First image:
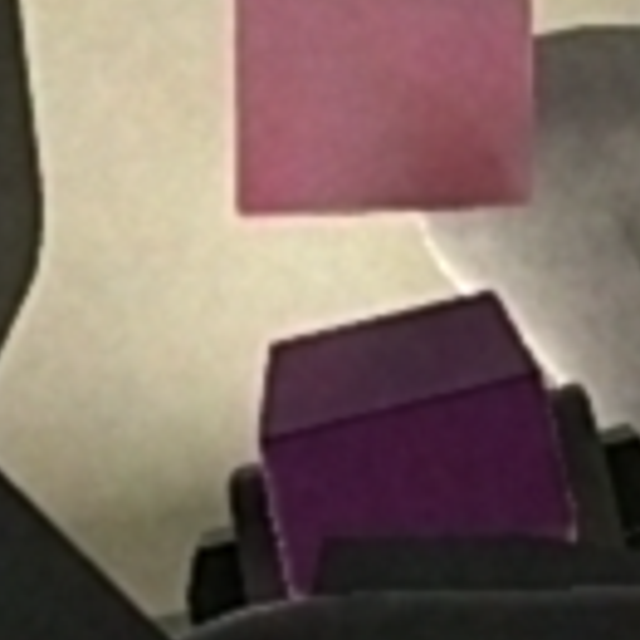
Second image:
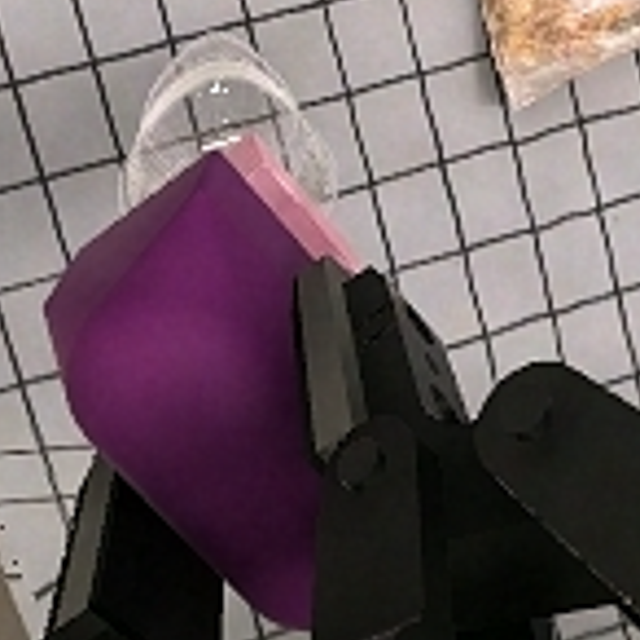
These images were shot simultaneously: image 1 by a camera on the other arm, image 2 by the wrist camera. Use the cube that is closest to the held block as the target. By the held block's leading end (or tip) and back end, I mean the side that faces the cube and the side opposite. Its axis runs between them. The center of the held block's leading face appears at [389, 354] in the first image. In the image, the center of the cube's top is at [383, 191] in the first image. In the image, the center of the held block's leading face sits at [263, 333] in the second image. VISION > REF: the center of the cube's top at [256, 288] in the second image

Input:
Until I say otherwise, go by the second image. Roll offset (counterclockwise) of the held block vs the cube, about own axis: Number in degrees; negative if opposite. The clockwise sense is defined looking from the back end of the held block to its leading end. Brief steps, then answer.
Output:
Across its leading end, its midline runs from [192, 383] to [336, 282]
Matched to the cube, that would run from [194, 385] to [334, 280]
So it's rolled about 2° clockwise
Answer: -2
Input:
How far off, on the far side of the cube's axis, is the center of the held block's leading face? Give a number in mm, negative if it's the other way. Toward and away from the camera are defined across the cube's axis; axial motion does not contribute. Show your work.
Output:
The second image: leading end at [263, 333], cube at [256, 288]
The first image: leading end at [389, 354], cube at [383, 191]
Let g be the gap along the axis, d the offset away from the second image's camera, and s the offset to the right in the second image
s ≈ -0.1 mm
In the second image it looks 7.4 mm out along the axis: 0.37 g + 0.93 d = 7.4
In the first image it looks 19.0 mm out along the axis: 0.99 g + 0.13 d + 0.08 s = 19.0
Solving: g = 19.2 mm, d = 0.3 mm
Answer: 0.3
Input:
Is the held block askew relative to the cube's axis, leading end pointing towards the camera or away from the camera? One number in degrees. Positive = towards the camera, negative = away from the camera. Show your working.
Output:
Leading end at [263, 333]
30 mm back along its center line: [253, 462]
If it were straight, that would be at [279, 430]
The difference has a component of 27.8 px away from the camera
At about 7.05 px/mm, that's 27.8 / 7.05 = 3.9 mm
Its back end leans asin(3.9 / 30) = 7° that way, so its leading end points towards the camera
Answer: 7
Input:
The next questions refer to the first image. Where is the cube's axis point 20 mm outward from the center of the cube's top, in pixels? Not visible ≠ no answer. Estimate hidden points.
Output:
[387, 361]
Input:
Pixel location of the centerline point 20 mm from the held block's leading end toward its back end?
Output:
[425, 521]
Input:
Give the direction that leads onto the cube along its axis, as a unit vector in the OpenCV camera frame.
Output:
[-0.02, -1.00, 0.01]
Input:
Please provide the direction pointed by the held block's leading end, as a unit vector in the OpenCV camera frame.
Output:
[-0.21, -0.98, 0.02]
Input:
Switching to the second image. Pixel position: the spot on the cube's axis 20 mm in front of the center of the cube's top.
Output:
[264, 333]
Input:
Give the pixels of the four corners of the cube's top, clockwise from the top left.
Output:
[126, 280], [264, 161], [381, 295], [249, 412]
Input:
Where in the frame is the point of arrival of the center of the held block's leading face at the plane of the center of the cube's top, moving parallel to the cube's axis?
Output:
[256, 290]
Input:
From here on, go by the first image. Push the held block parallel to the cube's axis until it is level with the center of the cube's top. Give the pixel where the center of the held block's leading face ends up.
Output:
[386, 192]
